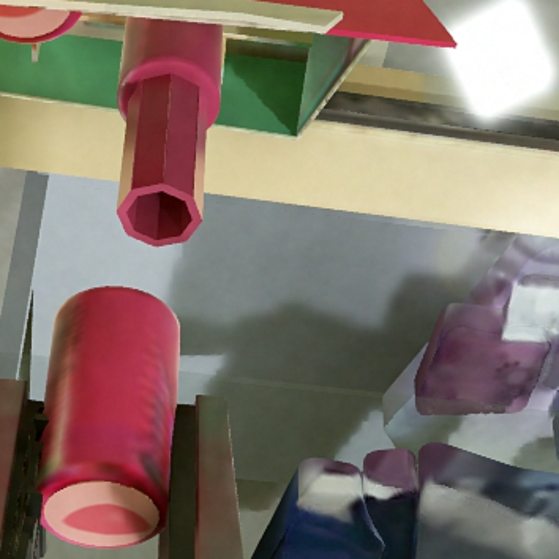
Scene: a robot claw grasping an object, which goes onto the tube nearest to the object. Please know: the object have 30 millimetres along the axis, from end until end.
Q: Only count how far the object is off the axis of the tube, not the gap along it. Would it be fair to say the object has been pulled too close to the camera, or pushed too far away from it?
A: pulled

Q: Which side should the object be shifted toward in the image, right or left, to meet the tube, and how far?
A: Right, 4.6 mm
